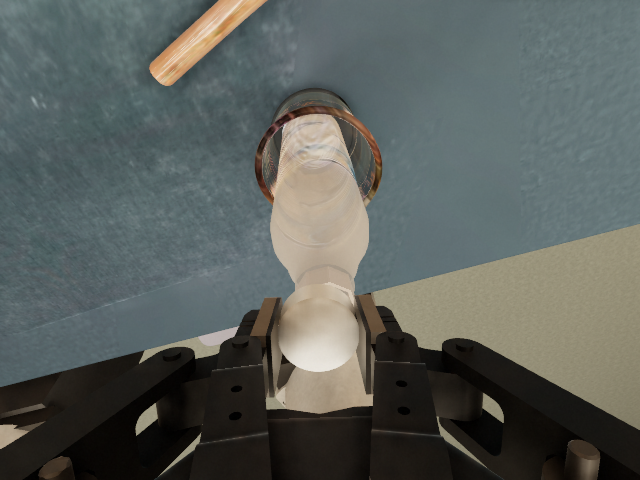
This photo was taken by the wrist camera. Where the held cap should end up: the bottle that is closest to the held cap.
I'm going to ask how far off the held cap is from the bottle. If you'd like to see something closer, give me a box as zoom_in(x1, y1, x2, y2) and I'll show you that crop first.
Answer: zoom_in(240, 250, 390, 400)
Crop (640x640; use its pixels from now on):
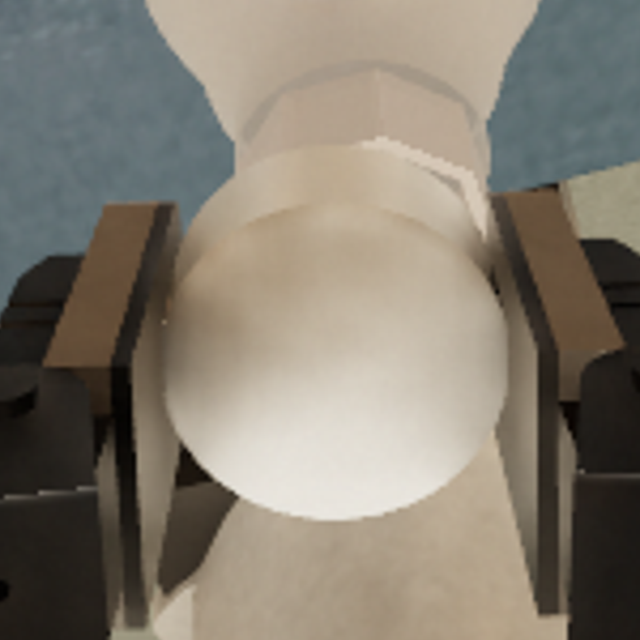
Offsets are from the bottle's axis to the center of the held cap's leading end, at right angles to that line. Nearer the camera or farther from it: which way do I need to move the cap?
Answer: Nearer the camera.
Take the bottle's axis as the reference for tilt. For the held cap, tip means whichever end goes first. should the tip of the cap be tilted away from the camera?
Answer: no
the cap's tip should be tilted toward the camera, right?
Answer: yes
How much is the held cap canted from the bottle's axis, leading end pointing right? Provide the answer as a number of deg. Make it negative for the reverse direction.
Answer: 0.8
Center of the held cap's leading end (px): (333, 295)
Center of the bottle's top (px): (368, 241)
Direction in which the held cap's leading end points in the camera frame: [-0.01, -0.26, 0.97]
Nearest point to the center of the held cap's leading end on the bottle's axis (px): (371, 273)
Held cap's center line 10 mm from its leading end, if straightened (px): (338, 375)
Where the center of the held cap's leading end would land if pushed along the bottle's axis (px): (331, 263)
